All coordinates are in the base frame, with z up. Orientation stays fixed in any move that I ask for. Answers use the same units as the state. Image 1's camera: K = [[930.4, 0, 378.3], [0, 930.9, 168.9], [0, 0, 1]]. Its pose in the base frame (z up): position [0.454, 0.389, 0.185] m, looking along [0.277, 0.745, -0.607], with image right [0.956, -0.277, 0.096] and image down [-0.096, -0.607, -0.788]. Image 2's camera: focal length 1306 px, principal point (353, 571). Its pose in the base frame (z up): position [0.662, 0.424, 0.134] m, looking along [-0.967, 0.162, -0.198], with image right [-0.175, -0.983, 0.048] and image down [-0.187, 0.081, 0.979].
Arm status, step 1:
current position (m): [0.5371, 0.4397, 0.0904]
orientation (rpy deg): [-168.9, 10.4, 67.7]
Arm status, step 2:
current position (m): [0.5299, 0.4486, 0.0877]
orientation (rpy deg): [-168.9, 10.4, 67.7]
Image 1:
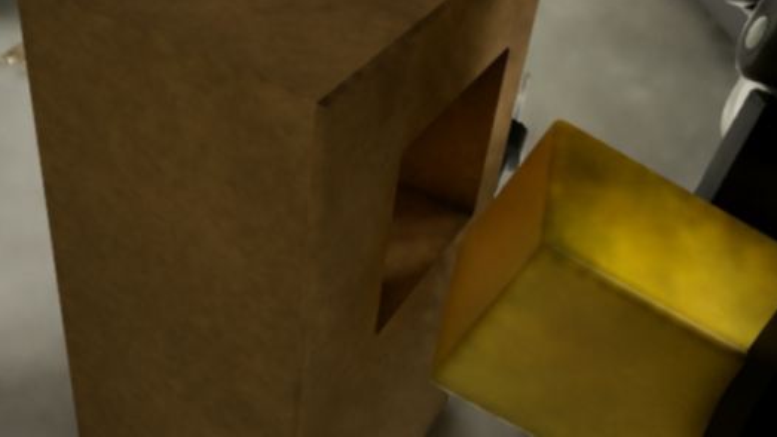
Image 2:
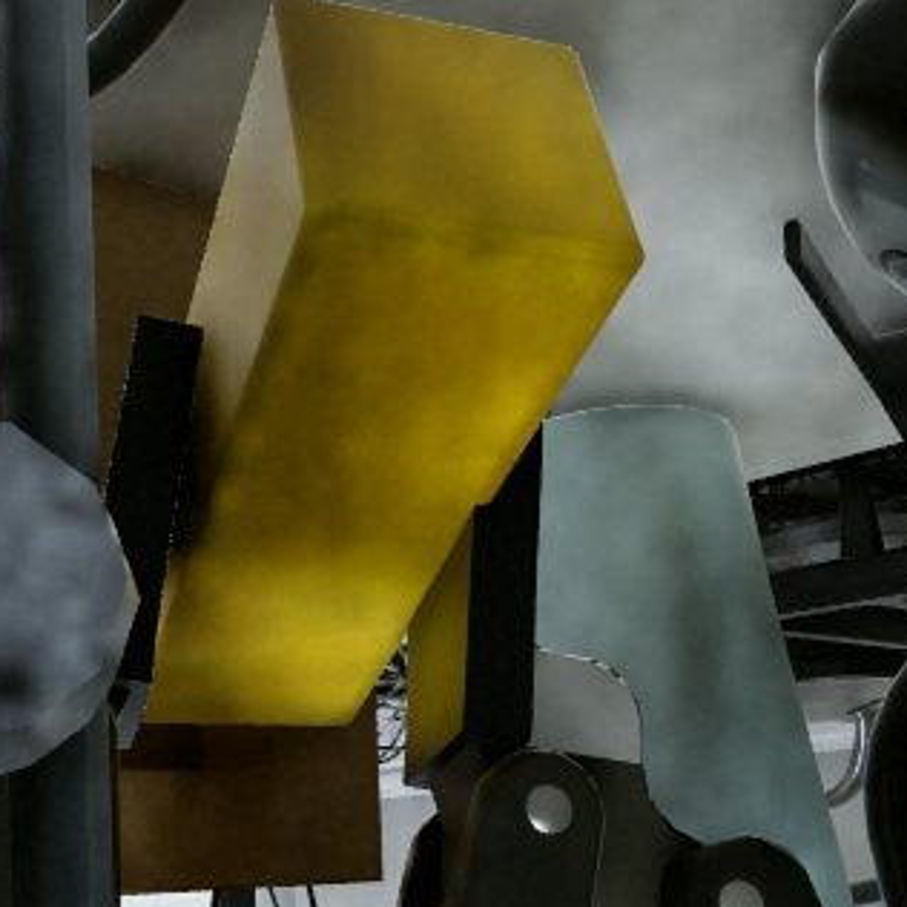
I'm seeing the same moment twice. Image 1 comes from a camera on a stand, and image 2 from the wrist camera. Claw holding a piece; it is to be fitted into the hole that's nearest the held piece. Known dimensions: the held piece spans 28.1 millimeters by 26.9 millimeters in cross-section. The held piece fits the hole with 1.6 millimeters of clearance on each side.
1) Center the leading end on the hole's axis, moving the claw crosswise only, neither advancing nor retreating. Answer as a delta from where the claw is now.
[0.0030, 0.0029, 0.0019]
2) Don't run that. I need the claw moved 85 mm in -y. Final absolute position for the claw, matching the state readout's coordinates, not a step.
[0.5299, 0.3636, 0.0877]
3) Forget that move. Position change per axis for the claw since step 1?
[-0.0072, 0.0089, -0.0027]
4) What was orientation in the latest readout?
[-168.9, 10.4, 67.7]
